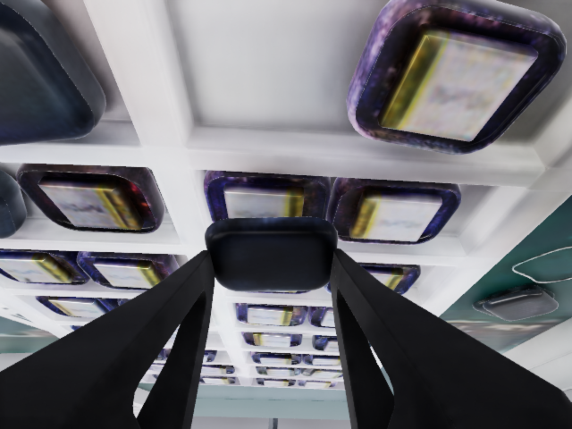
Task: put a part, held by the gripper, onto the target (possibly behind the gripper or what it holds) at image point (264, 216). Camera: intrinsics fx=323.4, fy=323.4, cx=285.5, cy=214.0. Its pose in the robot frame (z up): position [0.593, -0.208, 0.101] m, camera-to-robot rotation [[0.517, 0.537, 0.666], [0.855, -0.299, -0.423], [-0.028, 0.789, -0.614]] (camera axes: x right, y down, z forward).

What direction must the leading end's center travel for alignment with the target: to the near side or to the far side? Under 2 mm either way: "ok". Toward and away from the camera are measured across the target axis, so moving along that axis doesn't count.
near side

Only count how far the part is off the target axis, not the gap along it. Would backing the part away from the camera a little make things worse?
Yes

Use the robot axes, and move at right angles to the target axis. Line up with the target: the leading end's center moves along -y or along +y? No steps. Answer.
-y

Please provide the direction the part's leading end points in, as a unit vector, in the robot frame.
[0.14, -0.12, -0.98]

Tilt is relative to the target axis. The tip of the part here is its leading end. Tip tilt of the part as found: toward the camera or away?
As found, the tip is tilted 11° away from the camera.

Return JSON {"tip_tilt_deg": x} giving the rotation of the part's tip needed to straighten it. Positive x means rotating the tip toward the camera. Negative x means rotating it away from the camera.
{"tip_tilt_deg": 11}

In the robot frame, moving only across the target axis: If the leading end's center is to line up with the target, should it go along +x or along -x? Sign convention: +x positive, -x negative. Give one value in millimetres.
-4.8

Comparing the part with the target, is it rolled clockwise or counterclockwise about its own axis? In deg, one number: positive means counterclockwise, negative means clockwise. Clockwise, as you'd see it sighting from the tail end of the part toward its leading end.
4

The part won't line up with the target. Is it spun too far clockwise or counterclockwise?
It's spun 4° too far counterclockwise.

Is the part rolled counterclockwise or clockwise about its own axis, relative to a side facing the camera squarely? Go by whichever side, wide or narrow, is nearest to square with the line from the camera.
counterclockwise

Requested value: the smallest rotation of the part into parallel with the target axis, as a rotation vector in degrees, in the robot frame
[7, 8, 0]
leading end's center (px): (272, 256)
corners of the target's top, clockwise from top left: (222, 191), (304, 195), (299, 237), (230, 234)
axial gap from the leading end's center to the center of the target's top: 15.7 mm
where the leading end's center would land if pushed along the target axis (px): (274, 221)
